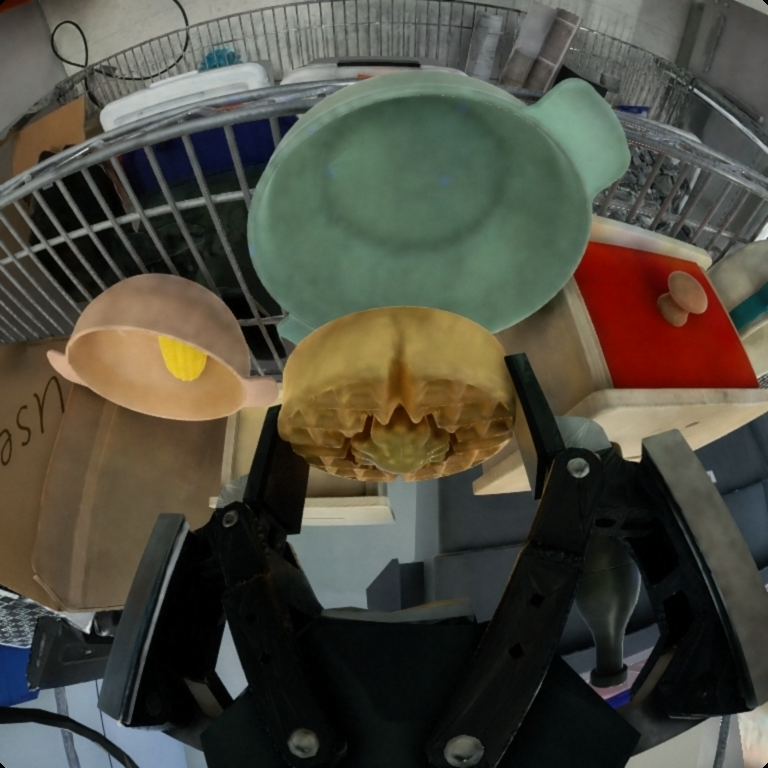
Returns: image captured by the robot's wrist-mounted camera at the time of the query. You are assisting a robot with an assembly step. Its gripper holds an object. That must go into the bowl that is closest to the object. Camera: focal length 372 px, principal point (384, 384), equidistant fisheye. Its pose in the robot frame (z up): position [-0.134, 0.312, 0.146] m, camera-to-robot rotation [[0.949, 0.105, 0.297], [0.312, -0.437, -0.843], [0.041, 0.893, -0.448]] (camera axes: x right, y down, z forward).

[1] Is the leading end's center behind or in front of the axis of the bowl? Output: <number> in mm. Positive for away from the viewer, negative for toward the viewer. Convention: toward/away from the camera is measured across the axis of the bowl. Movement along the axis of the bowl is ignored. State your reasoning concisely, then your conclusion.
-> Leading end at (396, 383), bowl at (424, 256)
Gap along the axis ≈ 37.0 mm
Pushed straight in, it lands at (391, 296)
Its miss has a component of 36.6 px away from the viewer
Scale that way ≈ 1.87 px/mm
Offset = 36.6 / 1.87 = 19.6 mm
Answer: +19.6
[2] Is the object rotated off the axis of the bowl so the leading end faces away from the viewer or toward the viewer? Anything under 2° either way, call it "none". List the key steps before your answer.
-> If it were straight, the object would be seen about 63° from end-on
It's seen about 54° from end-on
Its back end leans 63 - 54 = 9° toward the viewer, so its leading end points away from the viewer
Answer: away
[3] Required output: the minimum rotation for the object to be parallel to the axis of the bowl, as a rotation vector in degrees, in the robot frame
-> [8, 4, 0]
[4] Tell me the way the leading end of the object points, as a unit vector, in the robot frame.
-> [0.07, -0.14, -0.99]
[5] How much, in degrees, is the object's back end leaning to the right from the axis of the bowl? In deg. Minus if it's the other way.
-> 0
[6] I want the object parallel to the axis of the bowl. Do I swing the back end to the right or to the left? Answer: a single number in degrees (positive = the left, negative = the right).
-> 0
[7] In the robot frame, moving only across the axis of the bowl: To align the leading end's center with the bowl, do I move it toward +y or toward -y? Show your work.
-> Move to the right ≈ 13.4 mm, along [0.91, 0.42, 0.00]
Move away from the viewer ≈ -19.6 mm, along [0.42, -0.91, 0.00]
y: 13.4 × 0.42 + -19.6 × -0.91 = 23.5 mm
Answer: +y
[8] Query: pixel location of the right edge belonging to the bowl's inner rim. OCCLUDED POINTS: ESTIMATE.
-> (580, 249)
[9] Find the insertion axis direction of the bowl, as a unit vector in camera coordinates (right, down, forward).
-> [-0.04, -0.89, 0.45]
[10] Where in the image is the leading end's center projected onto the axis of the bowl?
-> (437, 348)
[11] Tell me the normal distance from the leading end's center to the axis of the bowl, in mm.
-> 23.8
